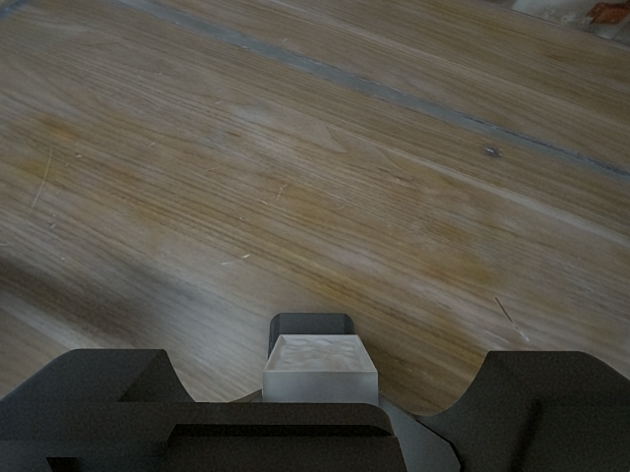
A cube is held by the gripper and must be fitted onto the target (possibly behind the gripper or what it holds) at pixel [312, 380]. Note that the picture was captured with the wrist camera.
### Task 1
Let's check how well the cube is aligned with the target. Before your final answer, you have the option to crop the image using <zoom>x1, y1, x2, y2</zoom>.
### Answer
<zoom>160, 182, 450, 472</zoom>
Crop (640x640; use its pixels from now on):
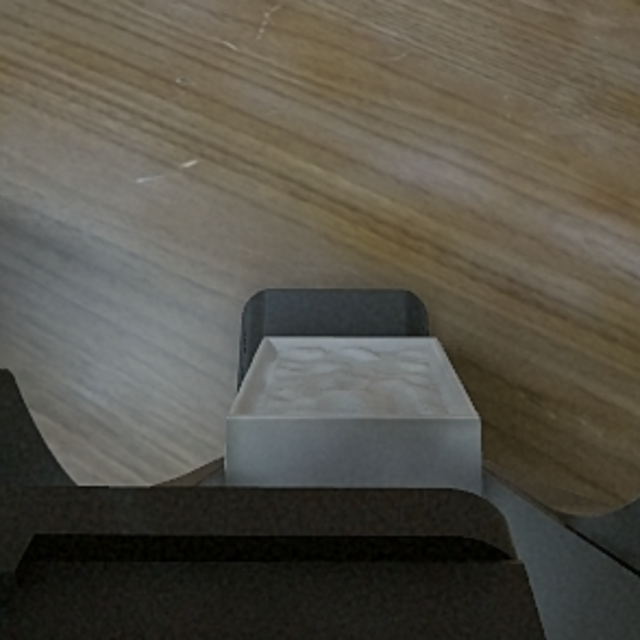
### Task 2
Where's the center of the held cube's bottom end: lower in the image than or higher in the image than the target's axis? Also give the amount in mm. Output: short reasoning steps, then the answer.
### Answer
Leading end at (350, 427), target at (335, 439)
Gap along the axis ≈ 9.7 mm
Pushed straight on, it lands at (348, 422)
Its miss has a component of 16.6 px up in the image
Scale that way ≈ 3.6 px/mm
Offset = 16.6 / 3.6 = 4.6 mm
=> higher, 4.6 mm
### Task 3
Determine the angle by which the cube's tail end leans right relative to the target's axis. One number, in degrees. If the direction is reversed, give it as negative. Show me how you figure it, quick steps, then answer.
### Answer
Leading end at (350, 427)
20 mm back along its center line: (351, 464)
If it were straight, that would be at (355, 440)
The difference has a component of 3.9 px left
At about 3.75 px/mm, that's 3.9 / 3.75 = 1.0 mm
Its tail end leans asin(1.0 / 20) = 3° that way, so its leading end points right
=> -3
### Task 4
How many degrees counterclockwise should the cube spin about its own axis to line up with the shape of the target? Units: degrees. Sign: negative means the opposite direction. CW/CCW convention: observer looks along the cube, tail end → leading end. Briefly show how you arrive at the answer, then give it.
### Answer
Across its leading end, its midline runs from (261, 427) to (438, 427)
Matched to the target, that would run from (261, 426) to (438, 428)
So it's rolled about 0°
=> 0
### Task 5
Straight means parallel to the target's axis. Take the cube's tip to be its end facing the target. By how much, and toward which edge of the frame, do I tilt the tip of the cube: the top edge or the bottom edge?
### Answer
17° toward the bottom edge
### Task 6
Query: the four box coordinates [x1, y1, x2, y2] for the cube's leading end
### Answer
[260, 336, 439, 521]
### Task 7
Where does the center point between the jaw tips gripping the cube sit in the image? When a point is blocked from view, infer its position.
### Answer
(347, 465)
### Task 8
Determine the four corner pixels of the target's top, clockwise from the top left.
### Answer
(260, 288), (410, 288), (424, 620), (242, 624)
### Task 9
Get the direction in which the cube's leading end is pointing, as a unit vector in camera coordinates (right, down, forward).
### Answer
[0.00, 0.08, 1.00]
